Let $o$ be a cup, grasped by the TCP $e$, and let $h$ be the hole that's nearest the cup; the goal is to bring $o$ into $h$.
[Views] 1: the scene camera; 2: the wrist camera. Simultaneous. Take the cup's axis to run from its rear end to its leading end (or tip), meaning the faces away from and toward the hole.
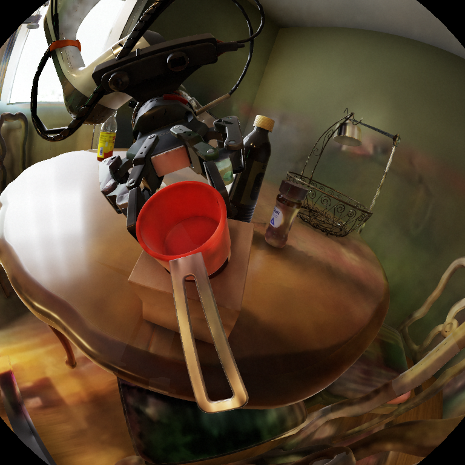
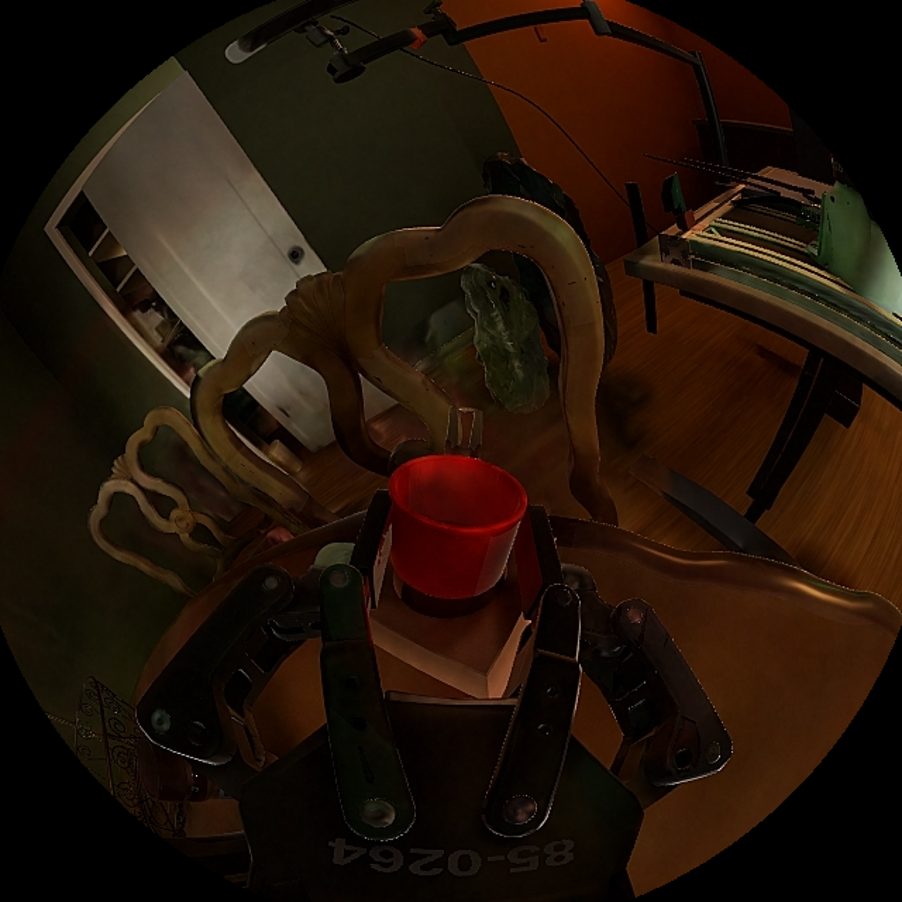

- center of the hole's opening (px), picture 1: (194,250)
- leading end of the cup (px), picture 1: (194,245)
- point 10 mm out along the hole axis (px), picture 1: (194,241)
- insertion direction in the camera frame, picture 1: [-0.10, 0.65, 0.76]
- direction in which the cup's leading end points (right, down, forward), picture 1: [0.09, 0.50, 0.86]
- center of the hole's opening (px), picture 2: (449,569)
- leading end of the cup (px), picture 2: (447,555)
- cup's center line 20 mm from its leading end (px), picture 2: (453,519)
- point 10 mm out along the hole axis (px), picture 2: (446,554)
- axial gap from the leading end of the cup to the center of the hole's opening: 7.8 mm
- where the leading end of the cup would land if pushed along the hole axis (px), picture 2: (449,566)
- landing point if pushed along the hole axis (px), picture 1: (195,251)
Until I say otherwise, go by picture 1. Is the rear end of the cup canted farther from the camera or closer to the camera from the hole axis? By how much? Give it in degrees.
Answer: 8 degrees closer
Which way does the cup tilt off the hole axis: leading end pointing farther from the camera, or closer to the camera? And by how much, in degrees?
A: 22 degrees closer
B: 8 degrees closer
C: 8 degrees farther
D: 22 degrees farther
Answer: C
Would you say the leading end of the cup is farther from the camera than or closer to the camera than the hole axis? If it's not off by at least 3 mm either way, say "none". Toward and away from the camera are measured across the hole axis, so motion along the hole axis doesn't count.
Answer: none
